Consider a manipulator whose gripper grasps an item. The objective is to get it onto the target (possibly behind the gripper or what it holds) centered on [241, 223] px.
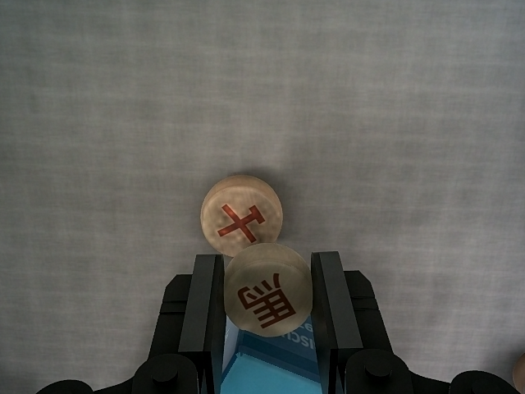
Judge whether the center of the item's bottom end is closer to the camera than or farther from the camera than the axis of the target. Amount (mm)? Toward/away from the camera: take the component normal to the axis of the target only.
9.6 mm farther
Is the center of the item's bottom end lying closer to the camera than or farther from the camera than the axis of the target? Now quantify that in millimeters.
9.6 mm farther
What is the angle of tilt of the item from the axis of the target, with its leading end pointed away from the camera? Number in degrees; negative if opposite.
0
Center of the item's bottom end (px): (267, 279)
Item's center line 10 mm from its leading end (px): (268, 300)
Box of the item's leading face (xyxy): [224, 241, 311, 315]
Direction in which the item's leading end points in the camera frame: [-0.01, -0.39, 0.92]
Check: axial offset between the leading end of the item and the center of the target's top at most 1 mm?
No
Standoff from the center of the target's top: 15.8 mm
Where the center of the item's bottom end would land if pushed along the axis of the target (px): (266, 252)
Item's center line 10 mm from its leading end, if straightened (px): (268, 299)
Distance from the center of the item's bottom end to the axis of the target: 12.5 mm
